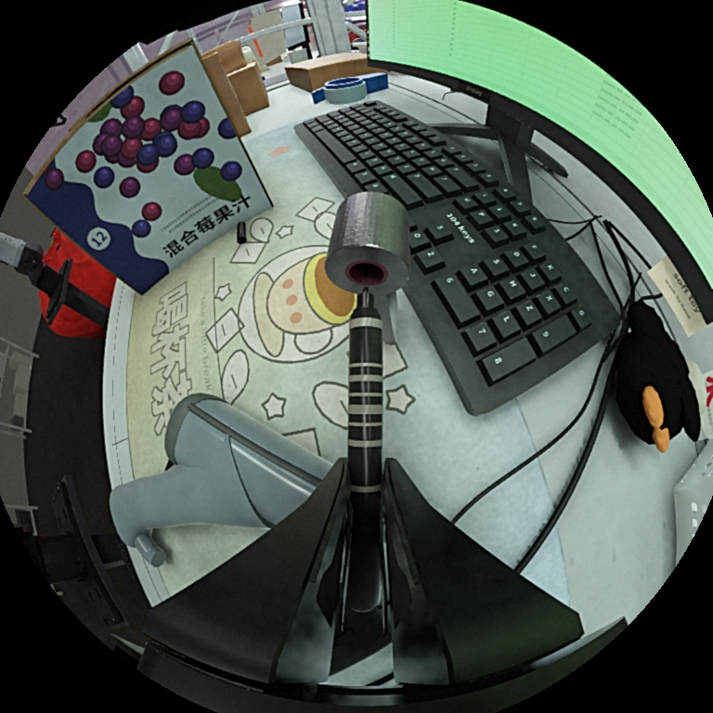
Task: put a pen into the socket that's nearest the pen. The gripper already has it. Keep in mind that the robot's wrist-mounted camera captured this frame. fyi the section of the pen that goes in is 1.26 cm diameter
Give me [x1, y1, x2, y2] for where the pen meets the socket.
[280, 220, 470, 410]
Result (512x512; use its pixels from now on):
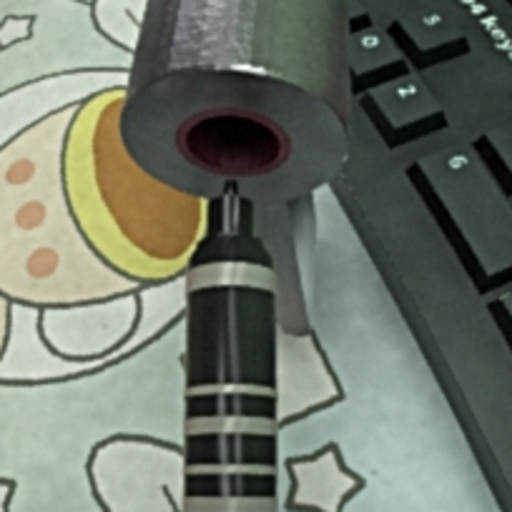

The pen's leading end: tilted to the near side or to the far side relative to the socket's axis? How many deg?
Near side, 7°

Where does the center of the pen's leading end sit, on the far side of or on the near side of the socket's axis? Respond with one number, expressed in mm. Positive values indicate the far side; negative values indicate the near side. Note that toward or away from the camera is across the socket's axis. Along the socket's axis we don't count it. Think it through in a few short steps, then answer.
Leading end at (230, 179), socket at (233, 144)
Gap along the axis ≈ 2.7 mm
Pushed straight in, it lands at (232, 163)
Its miss has a component of 19.2 px to the far side
Scale that way ≈ 3.97 px/mm
Offset = 19.2 / 3.97 = 4.8 mm
Final answer: +4.8

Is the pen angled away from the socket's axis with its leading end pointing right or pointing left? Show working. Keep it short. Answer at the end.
Leading end at (230, 179)
30 mm back along its center line: (230, 384)
If it were straight, that would be at (209, 375)
The difference has a component of 22.9 px right
At about 7.67 px/mm, that's 22.9 / 7.67 = 3.0 mm
Its back end leans asin(3.0 / 30) = 6° that way, so its leading end points left
Final answer: Left
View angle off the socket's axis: 54°
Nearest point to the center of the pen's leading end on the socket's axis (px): (231, 160)
